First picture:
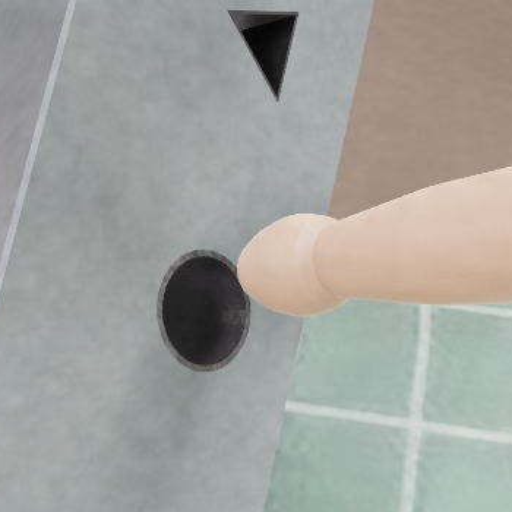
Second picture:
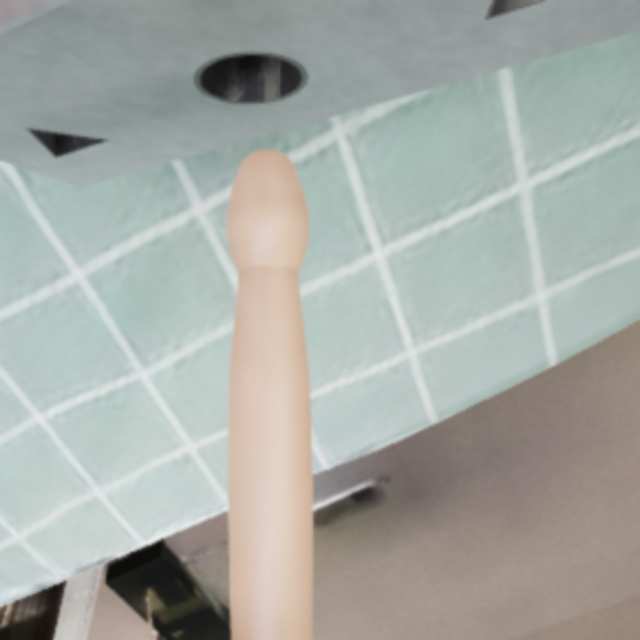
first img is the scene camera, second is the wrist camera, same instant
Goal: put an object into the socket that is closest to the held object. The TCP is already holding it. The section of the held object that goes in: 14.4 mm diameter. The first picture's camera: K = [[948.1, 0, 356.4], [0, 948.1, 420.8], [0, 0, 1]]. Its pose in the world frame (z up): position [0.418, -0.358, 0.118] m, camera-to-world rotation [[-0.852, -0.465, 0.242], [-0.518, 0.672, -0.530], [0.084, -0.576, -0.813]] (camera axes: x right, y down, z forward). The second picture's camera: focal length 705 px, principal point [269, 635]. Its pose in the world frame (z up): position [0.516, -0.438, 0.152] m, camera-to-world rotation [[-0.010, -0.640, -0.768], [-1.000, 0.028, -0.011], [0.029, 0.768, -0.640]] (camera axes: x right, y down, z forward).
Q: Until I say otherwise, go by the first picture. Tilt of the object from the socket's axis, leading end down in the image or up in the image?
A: down
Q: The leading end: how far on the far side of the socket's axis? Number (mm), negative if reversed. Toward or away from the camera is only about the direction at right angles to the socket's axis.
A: -1.3
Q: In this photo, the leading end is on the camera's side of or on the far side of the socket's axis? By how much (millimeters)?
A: 1.3 mm to the camera's side
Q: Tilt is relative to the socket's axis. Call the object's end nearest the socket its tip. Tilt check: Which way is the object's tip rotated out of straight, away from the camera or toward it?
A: The tip is rotated 4° away from the camera.
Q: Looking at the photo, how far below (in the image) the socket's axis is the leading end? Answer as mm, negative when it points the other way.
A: -5.8
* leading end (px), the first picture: [254, 272]
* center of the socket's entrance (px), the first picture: [206, 311]
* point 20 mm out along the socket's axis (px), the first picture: [295, 311]
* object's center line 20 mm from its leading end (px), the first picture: [348, 259]
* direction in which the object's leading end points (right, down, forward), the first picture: [-0.71, -0.02, 0.70]
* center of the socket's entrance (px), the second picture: [250, 80]
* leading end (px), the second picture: [266, 155]
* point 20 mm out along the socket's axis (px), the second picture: [254, 212]
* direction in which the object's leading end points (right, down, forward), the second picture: [-0.01, -0.98, -0.21]
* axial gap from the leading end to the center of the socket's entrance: 12.9 mm
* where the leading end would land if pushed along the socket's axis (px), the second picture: [264, 64]
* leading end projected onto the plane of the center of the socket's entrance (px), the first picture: [198, 274]
